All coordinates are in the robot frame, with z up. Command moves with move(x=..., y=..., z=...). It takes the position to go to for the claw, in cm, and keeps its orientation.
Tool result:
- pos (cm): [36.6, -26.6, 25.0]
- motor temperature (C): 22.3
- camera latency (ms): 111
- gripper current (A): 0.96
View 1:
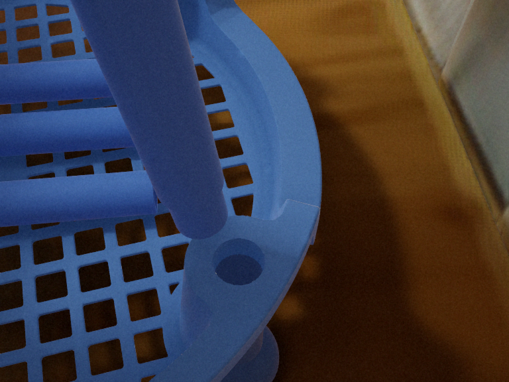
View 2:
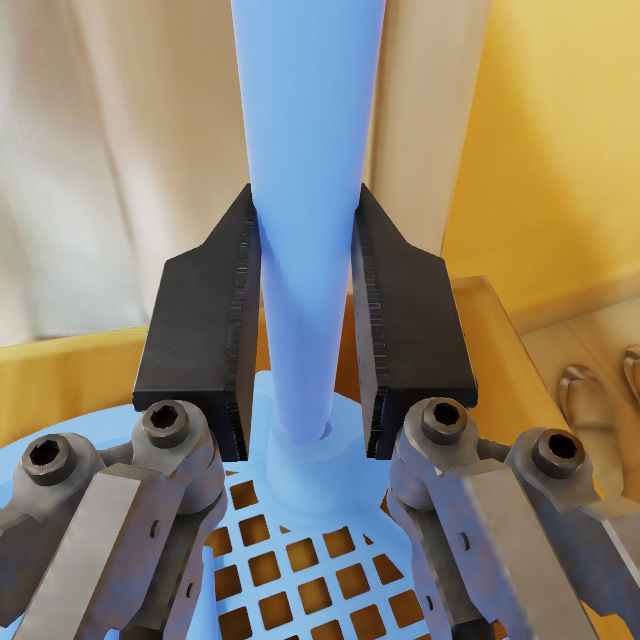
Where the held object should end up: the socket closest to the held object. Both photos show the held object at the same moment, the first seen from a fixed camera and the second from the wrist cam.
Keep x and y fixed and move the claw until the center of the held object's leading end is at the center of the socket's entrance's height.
move(x=36.6, y=-26.6, z=22.8)
